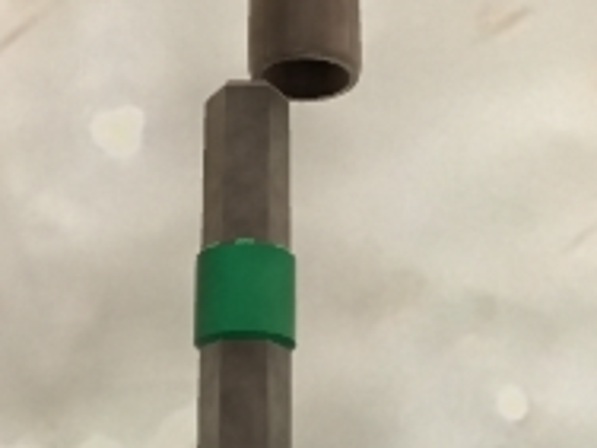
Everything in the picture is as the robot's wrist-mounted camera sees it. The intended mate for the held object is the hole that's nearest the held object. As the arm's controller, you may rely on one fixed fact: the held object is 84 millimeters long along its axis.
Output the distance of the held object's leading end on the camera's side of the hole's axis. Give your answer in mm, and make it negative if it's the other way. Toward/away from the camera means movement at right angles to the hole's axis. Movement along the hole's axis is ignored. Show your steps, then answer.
Leading end at [247, 95], hole at [305, 79]
Gap along the axis ≈ 1.1 mm
Pushed straight in, it lands at [247, 86]
Its miss has a component of 7.0 px further from the camera
Scale that way ≈ 4.08 px/mm
Offset = 7.0 / 4.08 = 1.7 mm
Final answer: -1.7

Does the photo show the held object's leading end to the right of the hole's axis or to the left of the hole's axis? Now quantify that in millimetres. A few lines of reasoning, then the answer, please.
Leading end at [247, 95], hole at [305, 79]
Gap along the axis ≈ 1.1 mm
Pushed straight in, it lands at [247, 86]
Its miss has a component of 57.8 px to the left
Scale that way ≈ 9.26 px/mm
Offset = 57.8 / 9.26 = 6.2 mm
Final answer: 6.2 mm left

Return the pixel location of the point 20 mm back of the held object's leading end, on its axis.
[245, 269]

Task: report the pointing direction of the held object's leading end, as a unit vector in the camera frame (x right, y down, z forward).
[0.00, -0.93, 0.37]

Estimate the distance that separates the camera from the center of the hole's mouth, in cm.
13.3 cm
